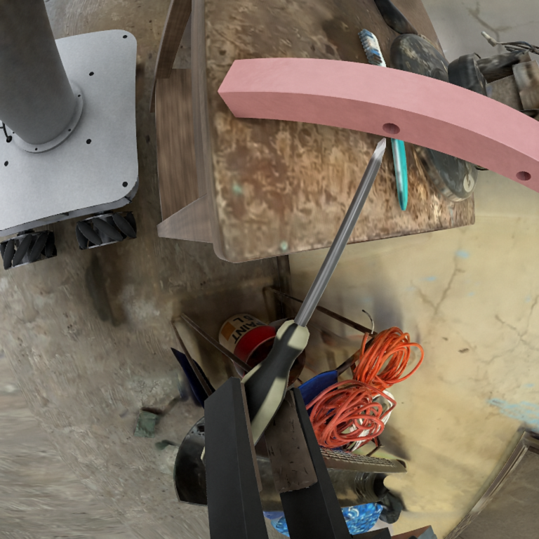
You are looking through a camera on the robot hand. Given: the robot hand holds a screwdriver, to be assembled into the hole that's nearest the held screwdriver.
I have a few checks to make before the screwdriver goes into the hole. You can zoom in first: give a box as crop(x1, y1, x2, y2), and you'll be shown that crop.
crop(340, 80, 440, 180)
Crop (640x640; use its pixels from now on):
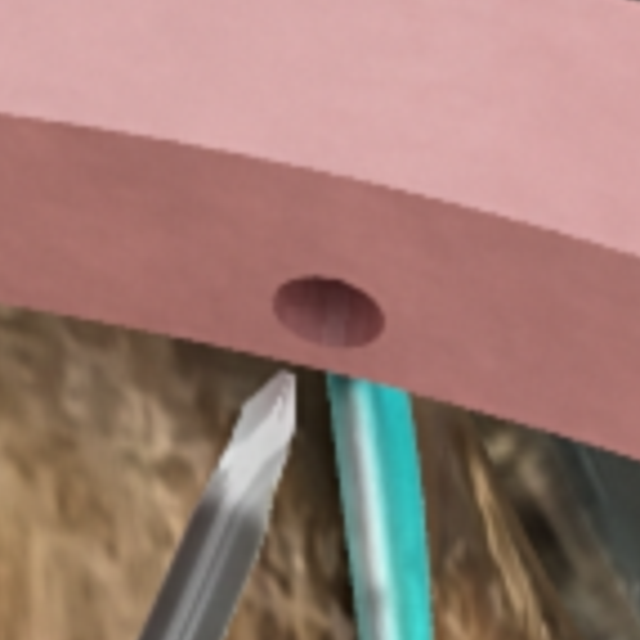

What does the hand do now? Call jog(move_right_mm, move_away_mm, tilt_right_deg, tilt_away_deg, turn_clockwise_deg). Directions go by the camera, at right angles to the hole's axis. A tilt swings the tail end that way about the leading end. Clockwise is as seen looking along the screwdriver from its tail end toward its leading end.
jog(2.3, 4.1, 10, 0, 0)
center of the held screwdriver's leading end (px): x=288, y=375
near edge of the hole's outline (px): x=334, y=278
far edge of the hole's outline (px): x=323, y=346
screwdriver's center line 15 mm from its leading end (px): x=223, y=537
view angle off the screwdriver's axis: 56 degrees
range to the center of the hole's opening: 13.8 cm
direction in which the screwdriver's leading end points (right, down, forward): [0.44, -0.90, -0.04]
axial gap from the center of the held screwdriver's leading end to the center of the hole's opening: 9.8 mm
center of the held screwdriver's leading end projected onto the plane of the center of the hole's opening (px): x=304, y=274
